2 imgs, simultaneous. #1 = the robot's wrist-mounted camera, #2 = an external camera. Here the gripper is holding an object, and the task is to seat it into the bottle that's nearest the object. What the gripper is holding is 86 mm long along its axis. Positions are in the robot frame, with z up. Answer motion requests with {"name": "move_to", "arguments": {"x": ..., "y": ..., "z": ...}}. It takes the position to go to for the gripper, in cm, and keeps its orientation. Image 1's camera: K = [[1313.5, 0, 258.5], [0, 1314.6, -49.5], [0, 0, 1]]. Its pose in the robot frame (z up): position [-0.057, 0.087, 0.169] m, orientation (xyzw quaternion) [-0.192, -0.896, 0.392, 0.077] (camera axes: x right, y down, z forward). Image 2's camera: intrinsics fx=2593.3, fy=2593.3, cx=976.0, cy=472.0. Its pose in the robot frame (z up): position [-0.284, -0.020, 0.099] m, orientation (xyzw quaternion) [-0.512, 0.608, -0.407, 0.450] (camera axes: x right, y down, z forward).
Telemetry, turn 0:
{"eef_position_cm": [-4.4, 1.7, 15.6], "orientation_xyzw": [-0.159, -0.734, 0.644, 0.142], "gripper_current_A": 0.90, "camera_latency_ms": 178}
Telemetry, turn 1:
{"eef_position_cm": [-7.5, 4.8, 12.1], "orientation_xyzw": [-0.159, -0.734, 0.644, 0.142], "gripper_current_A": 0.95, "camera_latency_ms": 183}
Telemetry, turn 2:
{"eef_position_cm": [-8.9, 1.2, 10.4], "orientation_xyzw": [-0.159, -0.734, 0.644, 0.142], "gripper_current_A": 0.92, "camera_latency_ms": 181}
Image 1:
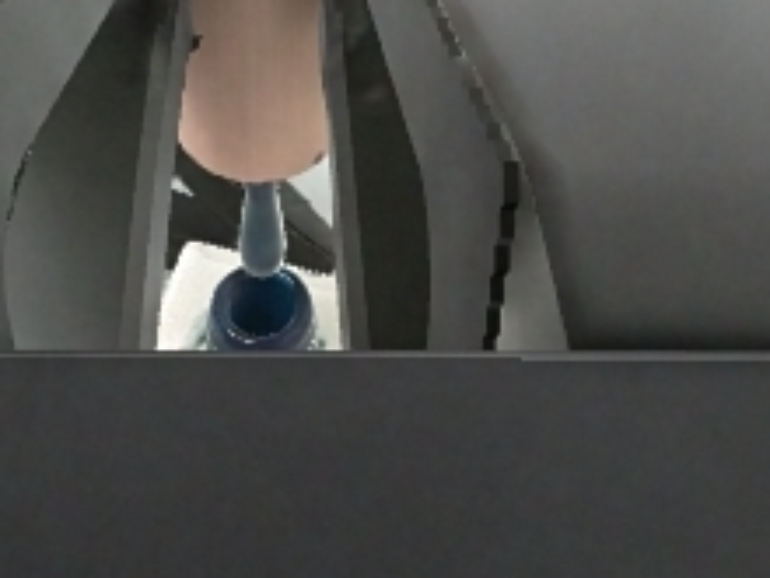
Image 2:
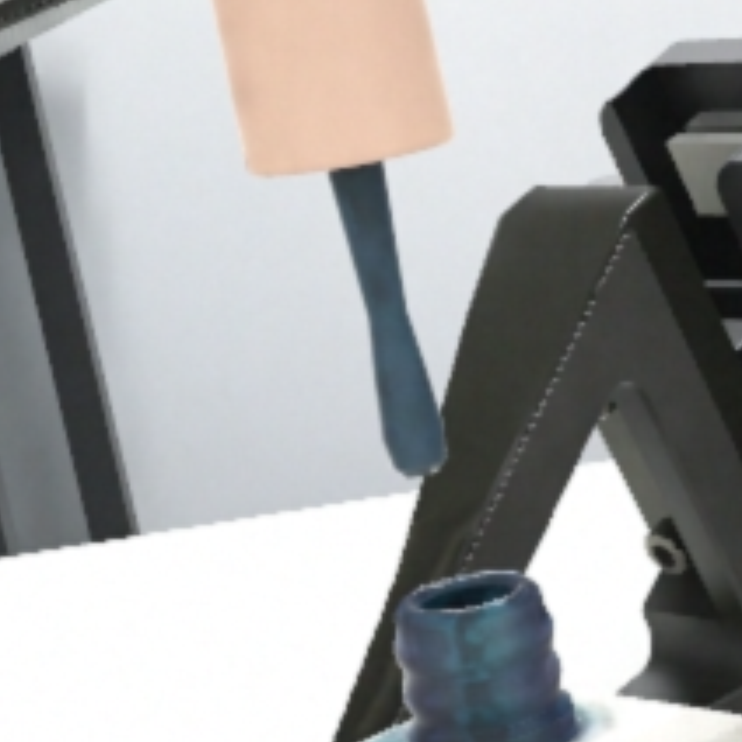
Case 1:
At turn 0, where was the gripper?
[-4.4, 1.7, 15.6]
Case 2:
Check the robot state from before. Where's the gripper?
[-8.9, 1.2, 10.4]
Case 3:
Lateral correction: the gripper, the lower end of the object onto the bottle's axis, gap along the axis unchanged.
{"name": "move_to", "arguments": {"x": -9.0, "y": 1.0, "z": 10.4}}
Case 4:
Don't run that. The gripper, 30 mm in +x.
{"name": "move_to", "arguments": {"x": -5.9, "y": 1.2, "z": 10.4}}
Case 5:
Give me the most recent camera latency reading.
181 ms
